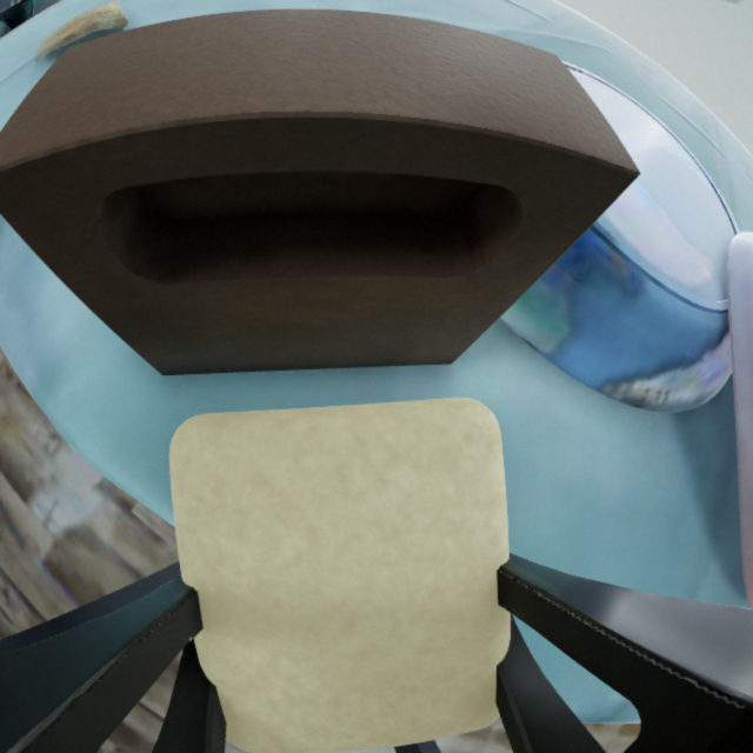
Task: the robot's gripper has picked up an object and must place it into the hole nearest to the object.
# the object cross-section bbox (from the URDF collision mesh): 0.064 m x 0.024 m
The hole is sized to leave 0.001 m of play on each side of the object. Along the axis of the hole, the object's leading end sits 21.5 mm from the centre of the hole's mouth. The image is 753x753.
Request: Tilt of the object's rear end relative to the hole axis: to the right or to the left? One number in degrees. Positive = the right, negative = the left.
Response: 0

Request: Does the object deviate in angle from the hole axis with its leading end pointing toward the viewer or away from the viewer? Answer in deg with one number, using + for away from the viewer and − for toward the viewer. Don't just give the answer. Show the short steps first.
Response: If it were straight, the object would be seen about 78° from end-on
It's seen about 84° from end-on
Its rear end leans 84 - 78 = 6° away from the viewer, so its leading end points toward the viewer
So: -6

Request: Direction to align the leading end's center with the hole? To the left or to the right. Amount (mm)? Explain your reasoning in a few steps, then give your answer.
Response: Leading end at [332, 408], hole at [310, 232]
Gap along the axis ≈ 21.5 mm
Pushed straight in, it lands at [326, 310]
Its miss has a component of 13.4 px to the right
Scale that way ≈ 5.46 px/mm
Offset = 13.4 / 5.46 = 2.5 mm
So: Left, 2.5 mm

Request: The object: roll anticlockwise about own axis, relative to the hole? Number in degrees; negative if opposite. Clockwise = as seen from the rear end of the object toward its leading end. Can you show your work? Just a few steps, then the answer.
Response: Across its leading end, its midline runs from [193, 416] to [470, 398]
Matched to the hole, that would run from [191, 415] to [467, 399]
So it's rolled about 3° anticlockwise
So: 3

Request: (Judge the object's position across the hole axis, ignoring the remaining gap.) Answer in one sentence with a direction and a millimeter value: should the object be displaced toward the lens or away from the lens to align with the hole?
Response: It should be displaced 27.0 mm toward the lens.

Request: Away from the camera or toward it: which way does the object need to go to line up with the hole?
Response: toward

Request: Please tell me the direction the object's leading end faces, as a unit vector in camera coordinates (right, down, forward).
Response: [-0.08, -0.98, 0.18]

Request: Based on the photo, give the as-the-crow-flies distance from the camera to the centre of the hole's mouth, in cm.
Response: 6.0 cm

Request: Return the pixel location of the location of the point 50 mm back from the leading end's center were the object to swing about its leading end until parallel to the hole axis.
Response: [355, 654]
